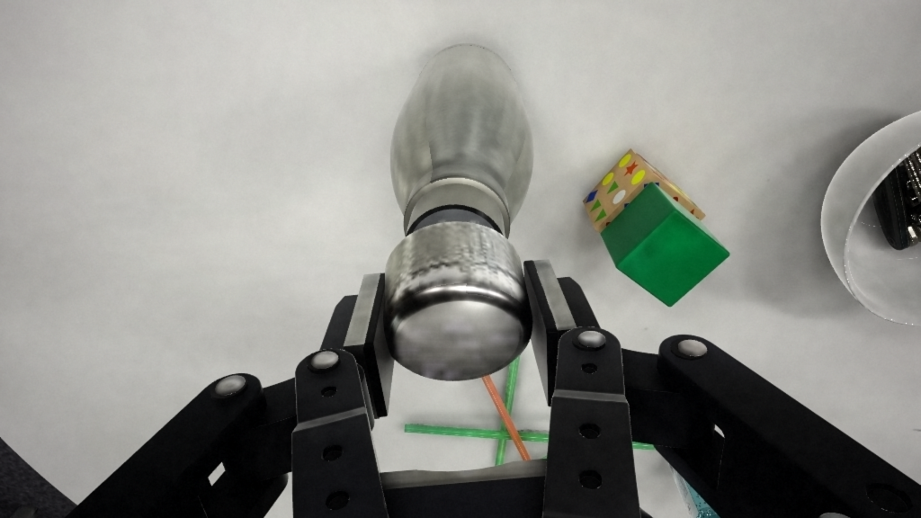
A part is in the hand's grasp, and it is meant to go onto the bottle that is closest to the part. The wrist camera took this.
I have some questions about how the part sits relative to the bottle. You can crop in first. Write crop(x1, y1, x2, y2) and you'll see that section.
crop(360, 150, 580, 370)
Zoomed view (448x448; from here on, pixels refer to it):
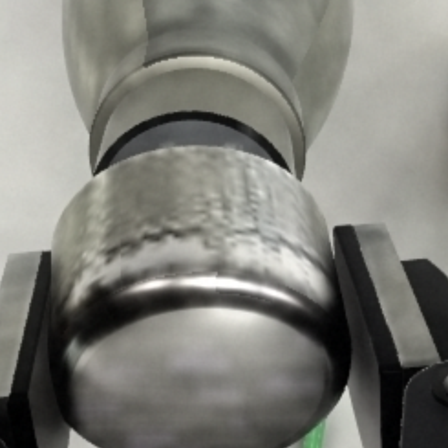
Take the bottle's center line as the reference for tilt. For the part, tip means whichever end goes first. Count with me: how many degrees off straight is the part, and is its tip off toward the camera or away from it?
14 degrees, toward the camera.
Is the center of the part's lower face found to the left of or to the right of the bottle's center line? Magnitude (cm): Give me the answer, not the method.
0.01 cm left
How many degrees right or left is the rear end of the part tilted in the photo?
6° right.
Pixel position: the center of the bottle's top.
(193, 208)
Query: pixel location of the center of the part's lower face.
(190, 247)
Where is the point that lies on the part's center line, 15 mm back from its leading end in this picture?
(195, 325)
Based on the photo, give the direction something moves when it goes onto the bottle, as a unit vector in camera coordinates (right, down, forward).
[0.02, -0.47, 0.88]
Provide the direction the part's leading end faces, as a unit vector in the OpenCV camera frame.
[-0.06, -0.67, 0.74]
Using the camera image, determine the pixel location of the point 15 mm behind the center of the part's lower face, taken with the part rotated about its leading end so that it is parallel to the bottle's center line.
(186, 303)
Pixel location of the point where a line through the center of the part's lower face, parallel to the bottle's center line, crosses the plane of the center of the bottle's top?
(192, 209)
